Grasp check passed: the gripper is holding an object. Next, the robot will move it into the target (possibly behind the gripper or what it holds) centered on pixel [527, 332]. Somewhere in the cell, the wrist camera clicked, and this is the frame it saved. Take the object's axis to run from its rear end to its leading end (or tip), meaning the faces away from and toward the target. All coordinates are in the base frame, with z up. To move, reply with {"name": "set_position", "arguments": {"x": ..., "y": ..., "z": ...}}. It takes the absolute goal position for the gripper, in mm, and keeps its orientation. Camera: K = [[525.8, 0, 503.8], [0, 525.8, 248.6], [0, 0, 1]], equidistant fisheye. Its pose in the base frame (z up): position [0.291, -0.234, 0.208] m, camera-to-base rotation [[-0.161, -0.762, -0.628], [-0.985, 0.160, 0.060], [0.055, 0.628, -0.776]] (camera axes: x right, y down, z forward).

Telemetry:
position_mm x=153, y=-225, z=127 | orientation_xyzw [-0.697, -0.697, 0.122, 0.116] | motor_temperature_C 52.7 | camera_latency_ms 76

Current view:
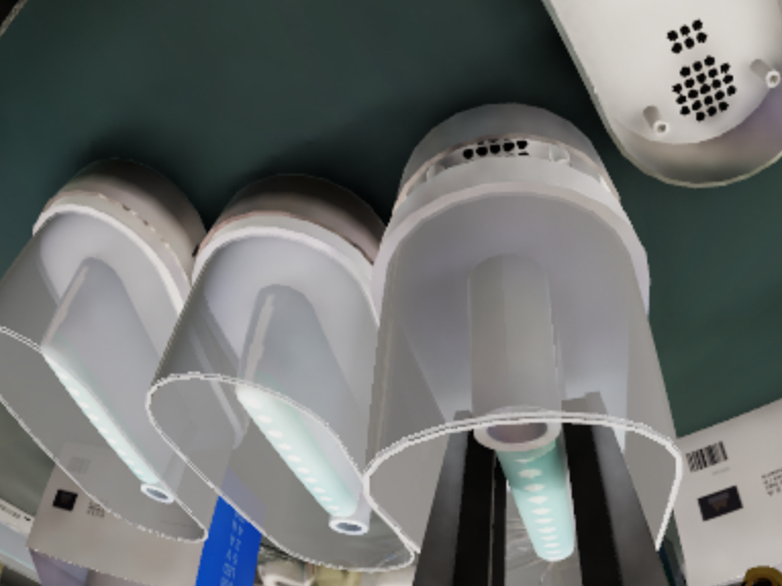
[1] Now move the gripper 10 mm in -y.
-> {"name": "set_position", "arguments": {"x": 153, "y": -235, "z": 127}}
